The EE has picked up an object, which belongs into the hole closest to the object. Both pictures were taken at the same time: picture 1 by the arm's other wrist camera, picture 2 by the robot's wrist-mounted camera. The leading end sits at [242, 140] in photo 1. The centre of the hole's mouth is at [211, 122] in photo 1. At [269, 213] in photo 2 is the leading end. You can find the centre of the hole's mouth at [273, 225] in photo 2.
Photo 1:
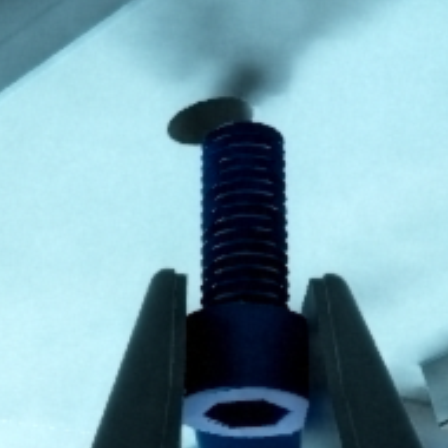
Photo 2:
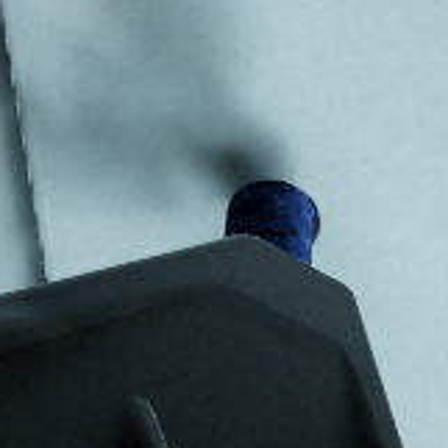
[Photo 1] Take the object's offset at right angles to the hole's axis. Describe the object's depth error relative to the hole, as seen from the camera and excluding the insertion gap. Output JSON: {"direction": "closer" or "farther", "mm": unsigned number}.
{"direction": "closer", "mm": 2.3}
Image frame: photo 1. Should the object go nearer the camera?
No
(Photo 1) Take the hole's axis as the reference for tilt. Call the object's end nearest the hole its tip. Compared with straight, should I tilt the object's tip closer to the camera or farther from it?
Closer to the camera.
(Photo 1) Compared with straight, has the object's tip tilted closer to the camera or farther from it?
Farther from the camera.
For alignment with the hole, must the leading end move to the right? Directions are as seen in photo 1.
No
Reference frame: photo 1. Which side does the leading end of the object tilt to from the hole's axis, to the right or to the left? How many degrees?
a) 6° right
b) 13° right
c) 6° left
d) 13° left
b
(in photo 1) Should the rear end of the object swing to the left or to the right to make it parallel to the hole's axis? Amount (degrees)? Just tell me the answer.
13° right
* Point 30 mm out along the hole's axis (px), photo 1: [282, 398]
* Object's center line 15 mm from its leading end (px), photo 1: [243, 276]
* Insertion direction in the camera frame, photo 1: [-0.20, -0.83, 0.52]
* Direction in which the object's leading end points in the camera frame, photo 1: [0.03, -0.83, 0.55]
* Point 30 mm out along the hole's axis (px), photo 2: [317, 386]
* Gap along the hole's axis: 4.2 mm
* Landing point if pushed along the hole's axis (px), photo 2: [264, 194]
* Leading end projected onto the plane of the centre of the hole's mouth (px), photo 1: [233, 105]
